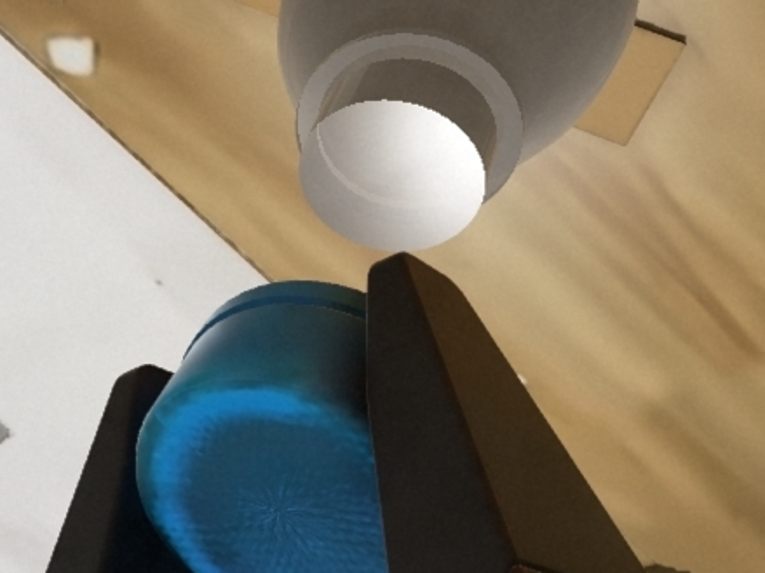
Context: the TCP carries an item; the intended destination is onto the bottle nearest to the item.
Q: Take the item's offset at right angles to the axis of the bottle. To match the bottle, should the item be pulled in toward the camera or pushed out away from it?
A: Pushed out

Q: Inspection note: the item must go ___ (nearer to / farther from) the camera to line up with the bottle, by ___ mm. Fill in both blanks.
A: Farther from, 4.5 mm

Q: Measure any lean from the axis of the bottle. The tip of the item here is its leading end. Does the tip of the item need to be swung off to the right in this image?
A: No.

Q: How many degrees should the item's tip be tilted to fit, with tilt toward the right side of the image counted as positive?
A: -7°

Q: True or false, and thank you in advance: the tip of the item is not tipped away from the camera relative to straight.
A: False

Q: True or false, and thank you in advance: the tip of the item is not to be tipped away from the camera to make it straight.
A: True
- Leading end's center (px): [327, 410]
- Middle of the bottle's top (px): [389, 180]
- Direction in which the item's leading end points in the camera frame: [0.33, -0.49, 0.81]
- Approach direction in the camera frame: [0.24, -0.65, 0.72]
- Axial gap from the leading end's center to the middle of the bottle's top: 47.5 mm
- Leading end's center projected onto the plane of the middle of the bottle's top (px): [394, 153]
